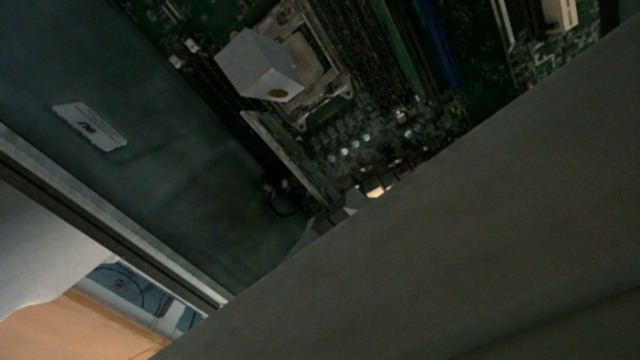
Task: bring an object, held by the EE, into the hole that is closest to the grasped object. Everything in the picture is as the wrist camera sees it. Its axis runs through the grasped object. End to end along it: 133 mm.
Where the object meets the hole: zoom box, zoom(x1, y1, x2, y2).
zoom(60, 0, 380, 320)
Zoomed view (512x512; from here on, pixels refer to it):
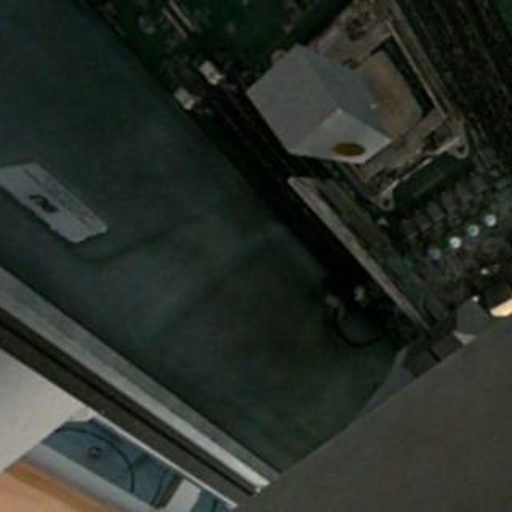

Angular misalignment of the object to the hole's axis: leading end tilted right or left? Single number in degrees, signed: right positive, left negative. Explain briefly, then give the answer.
Leading end at (313, 180)
50 mm back along its center line: (418, 299)
If it were straight, that would be at (404, 307)
The difference has a component of 16.7 px right
At about 2.99 px/mm, that's 16.7 / 2.99 = 5.6 mm
Its tail end leans asin(5.6 / 50) = 6° that way, so its leading end points left
So: -6

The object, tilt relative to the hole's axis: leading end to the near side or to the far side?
Far side

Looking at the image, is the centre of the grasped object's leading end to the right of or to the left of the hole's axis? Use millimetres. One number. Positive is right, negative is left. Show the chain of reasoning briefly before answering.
Leading end at (313, 180), hole at (351, 150)
Gap along the axis ≈ 6.8 mm
Pushed straight in, it lands at (300, 161)
Its miss has a component of 47.9 px left
Scale that way ≈ 2.88 px/mm
Offset = 47.9 / 2.88 = 16.6 mm
So: -16.6

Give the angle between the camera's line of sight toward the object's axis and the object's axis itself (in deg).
74

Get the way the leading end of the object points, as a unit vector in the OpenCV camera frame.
[-0.66, -0.75, -0.12]

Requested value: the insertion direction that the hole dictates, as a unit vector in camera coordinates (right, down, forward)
[-0.56, -0.81, -0.19]
